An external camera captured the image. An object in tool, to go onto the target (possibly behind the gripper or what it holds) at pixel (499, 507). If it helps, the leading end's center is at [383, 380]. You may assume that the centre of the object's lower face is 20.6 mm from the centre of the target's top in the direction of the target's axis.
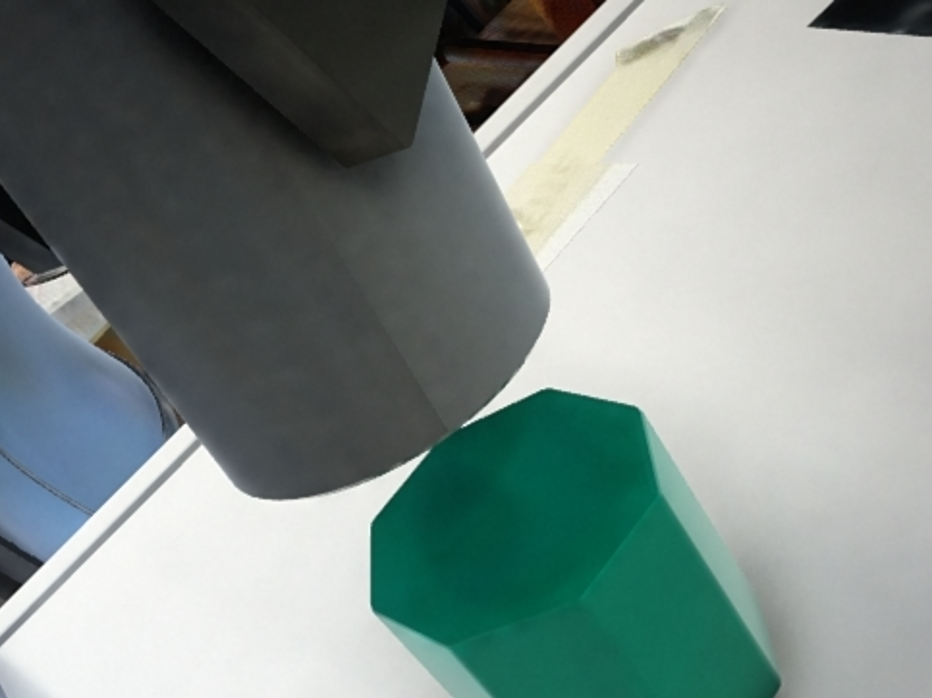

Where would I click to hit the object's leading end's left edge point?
[232, 481]
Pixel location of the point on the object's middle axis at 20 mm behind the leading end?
[294, 240]
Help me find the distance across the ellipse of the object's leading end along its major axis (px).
372
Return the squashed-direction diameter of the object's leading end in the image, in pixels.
154
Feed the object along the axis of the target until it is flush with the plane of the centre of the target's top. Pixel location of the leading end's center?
[468, 490]
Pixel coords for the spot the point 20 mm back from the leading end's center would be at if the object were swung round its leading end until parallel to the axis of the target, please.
[286, 256]
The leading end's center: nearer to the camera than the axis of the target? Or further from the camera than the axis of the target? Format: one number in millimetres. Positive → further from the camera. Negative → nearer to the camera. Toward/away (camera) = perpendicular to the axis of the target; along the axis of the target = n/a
6
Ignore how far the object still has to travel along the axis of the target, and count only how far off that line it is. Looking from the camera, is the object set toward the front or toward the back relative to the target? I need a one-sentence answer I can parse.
It is set toward the back.
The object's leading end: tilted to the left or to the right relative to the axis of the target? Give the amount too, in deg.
5° left
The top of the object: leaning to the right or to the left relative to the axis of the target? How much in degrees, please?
5° right
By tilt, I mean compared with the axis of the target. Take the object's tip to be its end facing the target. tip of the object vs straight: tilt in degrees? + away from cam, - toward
-7°
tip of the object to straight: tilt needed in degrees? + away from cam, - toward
+7°
